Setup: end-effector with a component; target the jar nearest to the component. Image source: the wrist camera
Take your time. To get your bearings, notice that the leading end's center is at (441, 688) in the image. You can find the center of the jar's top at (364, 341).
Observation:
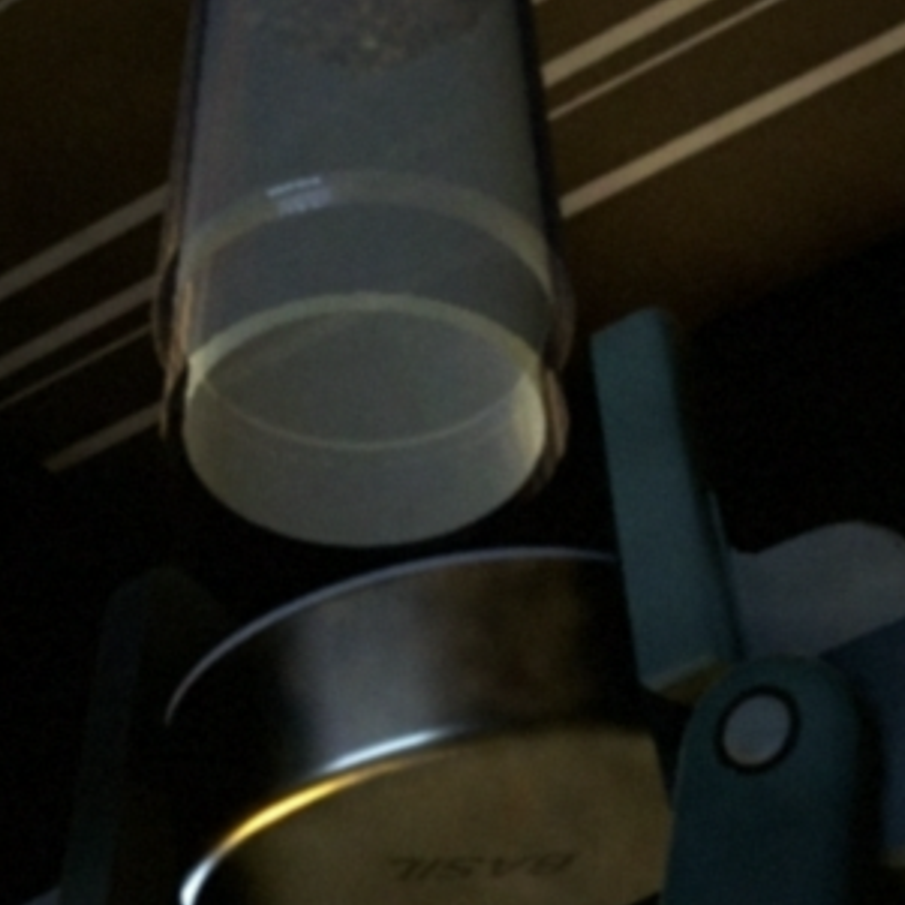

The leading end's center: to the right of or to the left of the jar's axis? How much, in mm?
right, 6.2 mm
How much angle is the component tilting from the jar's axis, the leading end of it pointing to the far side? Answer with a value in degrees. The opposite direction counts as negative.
-8
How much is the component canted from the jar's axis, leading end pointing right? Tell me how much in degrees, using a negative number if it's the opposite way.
-9
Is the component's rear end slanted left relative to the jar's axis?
no
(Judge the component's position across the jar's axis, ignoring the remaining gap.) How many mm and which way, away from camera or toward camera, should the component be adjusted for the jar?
6.7 mm away from the camera.
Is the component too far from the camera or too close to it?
Too close to the camera, by 6.7 mm.
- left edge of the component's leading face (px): (164, 738)
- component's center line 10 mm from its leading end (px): (466, 813)
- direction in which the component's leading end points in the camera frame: [-0.18, -0.70, 0.69]
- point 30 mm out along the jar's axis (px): (365, 593)
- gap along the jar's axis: 43.6 mm
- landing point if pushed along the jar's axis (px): (424, 294)
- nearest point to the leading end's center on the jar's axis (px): (366, 735)
